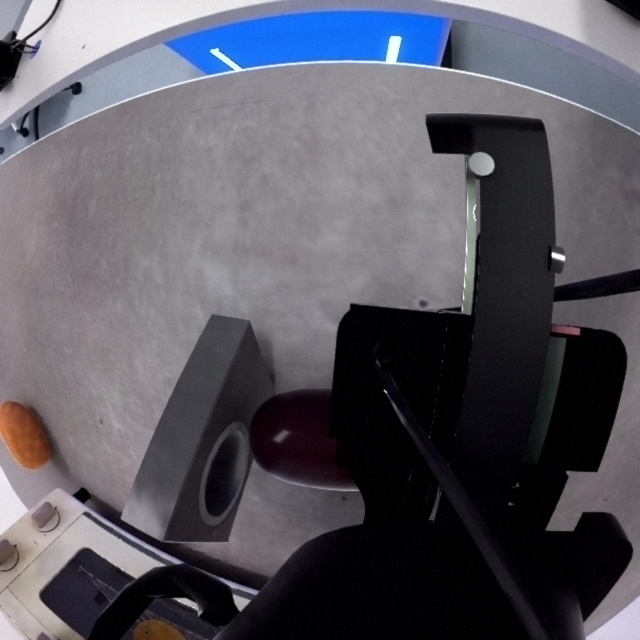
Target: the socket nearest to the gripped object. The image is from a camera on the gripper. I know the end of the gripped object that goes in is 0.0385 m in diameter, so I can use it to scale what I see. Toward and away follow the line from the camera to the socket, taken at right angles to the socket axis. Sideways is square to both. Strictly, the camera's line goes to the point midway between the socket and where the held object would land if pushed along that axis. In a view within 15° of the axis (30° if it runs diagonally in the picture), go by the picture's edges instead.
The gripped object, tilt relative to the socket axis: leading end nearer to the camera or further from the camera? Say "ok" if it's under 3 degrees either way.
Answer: ok

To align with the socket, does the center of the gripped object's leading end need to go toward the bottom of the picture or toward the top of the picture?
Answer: down

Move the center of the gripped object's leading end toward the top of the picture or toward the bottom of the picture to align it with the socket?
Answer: down
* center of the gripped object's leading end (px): [251, 430]
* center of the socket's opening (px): [227, 474]
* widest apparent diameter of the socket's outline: 89 px
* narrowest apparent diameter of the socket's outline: 33 px
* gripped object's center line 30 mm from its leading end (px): [319, 440]
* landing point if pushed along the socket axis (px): [242, 427]
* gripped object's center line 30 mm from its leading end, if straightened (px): [318, 445]
